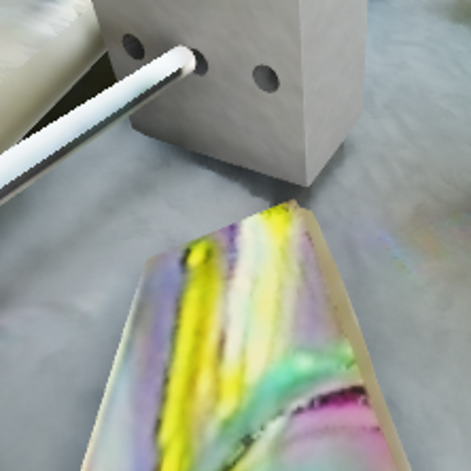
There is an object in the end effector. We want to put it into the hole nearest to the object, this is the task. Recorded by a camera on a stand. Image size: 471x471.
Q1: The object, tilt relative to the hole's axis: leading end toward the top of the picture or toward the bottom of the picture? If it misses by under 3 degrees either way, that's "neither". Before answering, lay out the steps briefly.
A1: Leading end at [185, 58]
50 mm back along its center line: [44, 151]
If it were straight, that would be at [41, 154]
The difference has a component of 1.0 px toward the top of the picture
At about 4.98 px/mm, that's 1.0 / 4.98 = 0.2 mm
Its back end leans asin(0.2 / 50) = 0° that way
So: neither
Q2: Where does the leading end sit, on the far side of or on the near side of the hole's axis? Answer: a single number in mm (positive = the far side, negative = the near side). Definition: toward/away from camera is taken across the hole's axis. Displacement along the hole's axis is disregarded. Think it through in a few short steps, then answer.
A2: Leading end at [185, 58], hole at [195, 62]
Gap along the axis ≈ 1.0 mm
Pushed straight in, it lands at [188, 56]
Its miss has a component of 3.1 px to the far side
Scale that way ≈ 2.29 px/mm
Offset = 3.1 / 2.29 = 1.4 mm
So: 1.4
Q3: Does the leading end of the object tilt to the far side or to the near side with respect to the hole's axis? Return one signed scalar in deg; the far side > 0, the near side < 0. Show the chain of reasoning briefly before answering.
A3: If it were straight, the object would be seen about 49° from end-on
It's seen about 47° from end-on
Its back end leans 49 - 47 = 2° to the near side, so its leading end points to the far side
So: 2
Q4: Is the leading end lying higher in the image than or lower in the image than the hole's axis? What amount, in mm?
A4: 2.4 mm higher
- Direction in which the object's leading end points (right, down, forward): [0.40, -0.57, 0.71]
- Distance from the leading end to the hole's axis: 2.8 mm
